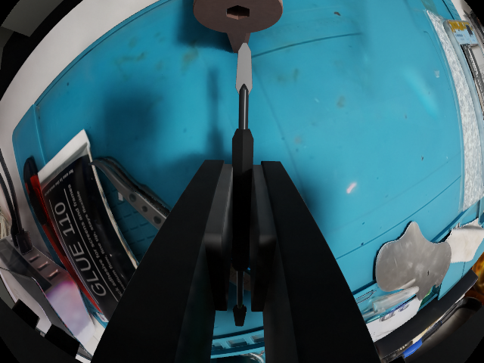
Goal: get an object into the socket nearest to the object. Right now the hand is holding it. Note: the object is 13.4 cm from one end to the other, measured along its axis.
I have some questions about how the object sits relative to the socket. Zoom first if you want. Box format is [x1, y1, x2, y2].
[200, 0, 350, 150]
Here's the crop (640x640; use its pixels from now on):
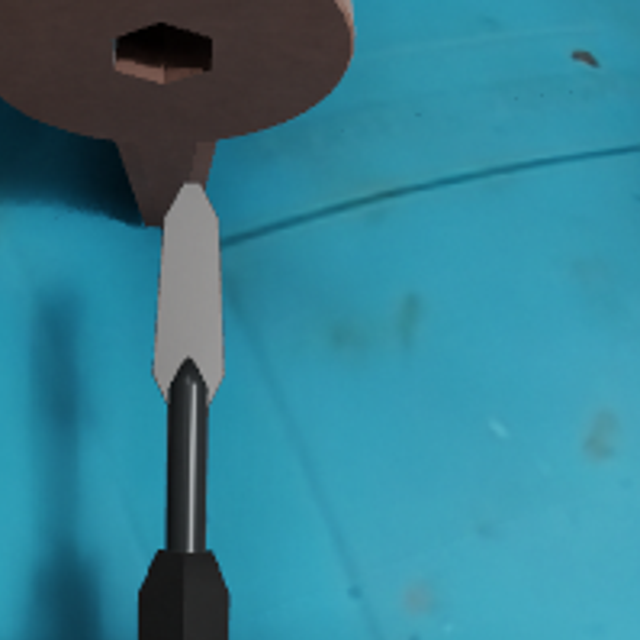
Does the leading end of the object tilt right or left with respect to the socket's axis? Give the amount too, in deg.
Right, 1 degree
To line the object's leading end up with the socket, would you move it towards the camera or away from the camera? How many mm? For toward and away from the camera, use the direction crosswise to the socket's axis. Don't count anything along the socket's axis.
0 mm
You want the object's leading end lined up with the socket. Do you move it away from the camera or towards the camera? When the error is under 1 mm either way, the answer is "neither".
neither
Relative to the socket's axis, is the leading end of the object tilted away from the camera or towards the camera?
Towards
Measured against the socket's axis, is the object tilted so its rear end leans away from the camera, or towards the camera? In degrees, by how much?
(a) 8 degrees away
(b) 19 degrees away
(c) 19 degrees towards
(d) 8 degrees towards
a
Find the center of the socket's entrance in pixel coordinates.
[162, 54]
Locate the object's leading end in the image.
[192, 183]
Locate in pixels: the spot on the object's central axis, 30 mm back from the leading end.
[184, 578]
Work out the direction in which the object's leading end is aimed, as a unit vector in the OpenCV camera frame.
[0.02, -0.95, -0.32]
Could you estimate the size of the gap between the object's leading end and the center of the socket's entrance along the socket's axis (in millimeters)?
13 mm
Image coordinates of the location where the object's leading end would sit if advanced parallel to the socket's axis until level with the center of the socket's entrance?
[192, 57]
